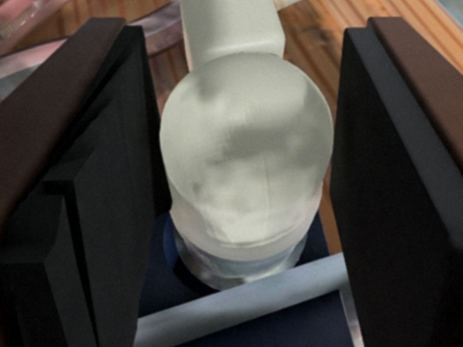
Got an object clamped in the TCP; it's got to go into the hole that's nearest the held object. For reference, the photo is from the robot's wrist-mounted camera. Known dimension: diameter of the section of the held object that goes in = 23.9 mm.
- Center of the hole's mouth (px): [229, 233]
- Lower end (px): [240, 223]
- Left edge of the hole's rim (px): [163, 231]
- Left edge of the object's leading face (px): [174, 221]
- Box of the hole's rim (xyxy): [163, 177, 293, 300]
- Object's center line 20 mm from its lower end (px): [243, 181]
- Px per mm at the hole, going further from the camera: 4.8
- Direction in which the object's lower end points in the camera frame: [-0.06, 0.53, 0.84]
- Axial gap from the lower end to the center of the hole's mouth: 7.5 mm
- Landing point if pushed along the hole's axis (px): [239, 241]
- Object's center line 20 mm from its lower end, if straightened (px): [244, 162]
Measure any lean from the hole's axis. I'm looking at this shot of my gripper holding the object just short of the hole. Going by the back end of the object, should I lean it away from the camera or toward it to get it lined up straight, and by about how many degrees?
Away from the camera, 9°
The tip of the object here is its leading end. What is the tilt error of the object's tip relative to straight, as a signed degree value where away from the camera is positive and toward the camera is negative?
+9°
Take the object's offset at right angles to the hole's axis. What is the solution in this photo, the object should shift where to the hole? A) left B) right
A
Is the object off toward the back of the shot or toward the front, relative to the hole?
Toward the front
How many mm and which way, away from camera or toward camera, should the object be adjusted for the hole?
1.6 mm away from the camera.
